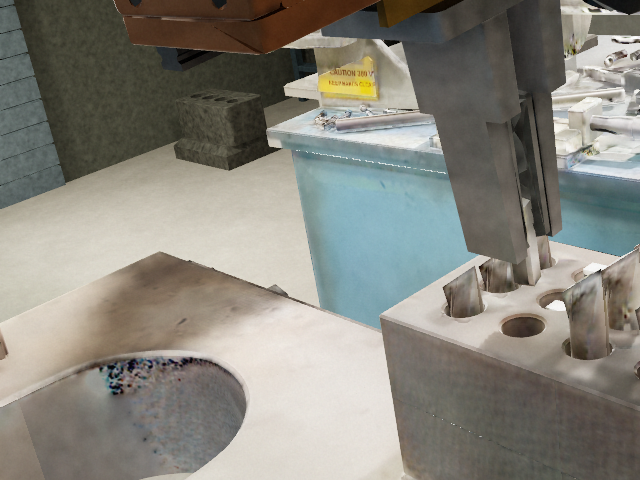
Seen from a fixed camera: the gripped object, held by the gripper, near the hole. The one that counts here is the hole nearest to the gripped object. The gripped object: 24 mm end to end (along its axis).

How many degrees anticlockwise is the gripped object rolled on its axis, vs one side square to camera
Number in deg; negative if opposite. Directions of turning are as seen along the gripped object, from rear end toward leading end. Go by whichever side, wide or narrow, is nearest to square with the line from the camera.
-24.9
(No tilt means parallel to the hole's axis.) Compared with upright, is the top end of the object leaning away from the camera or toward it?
toward
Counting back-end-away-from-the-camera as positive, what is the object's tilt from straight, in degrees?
-5.5 degrees
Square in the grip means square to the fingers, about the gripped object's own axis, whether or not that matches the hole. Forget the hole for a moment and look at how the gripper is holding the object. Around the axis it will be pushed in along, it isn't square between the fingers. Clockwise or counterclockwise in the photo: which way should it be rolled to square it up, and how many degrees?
clockwise, 15.1 degrees
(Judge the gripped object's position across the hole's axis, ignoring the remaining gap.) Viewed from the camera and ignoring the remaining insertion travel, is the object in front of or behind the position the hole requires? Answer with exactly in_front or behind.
behind
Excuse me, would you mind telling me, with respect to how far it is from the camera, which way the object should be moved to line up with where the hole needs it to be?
Nearer the camera
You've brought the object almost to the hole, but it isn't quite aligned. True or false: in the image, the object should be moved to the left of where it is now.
True
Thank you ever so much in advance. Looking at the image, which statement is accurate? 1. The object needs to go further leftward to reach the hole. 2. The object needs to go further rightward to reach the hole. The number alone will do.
1
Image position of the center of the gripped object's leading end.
[526, 281]
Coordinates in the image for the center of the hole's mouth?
[522, 325]
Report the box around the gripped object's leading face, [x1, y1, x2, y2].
[511, 274, 541, 288]
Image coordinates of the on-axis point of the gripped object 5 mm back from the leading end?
[524, 265]
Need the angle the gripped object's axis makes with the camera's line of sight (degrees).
57.9
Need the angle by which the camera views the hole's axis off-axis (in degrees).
60.8
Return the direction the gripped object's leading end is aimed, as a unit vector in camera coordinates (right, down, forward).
[0.21, 0.86, 0.46]
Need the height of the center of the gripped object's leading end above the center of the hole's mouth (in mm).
12
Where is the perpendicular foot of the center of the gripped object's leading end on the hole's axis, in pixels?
[519, 285]
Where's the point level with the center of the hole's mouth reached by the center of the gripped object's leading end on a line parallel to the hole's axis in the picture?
[529, 321]
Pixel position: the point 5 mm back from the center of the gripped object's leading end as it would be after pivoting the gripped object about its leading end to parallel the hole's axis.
[524, 264]
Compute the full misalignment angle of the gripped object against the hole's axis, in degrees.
6.0
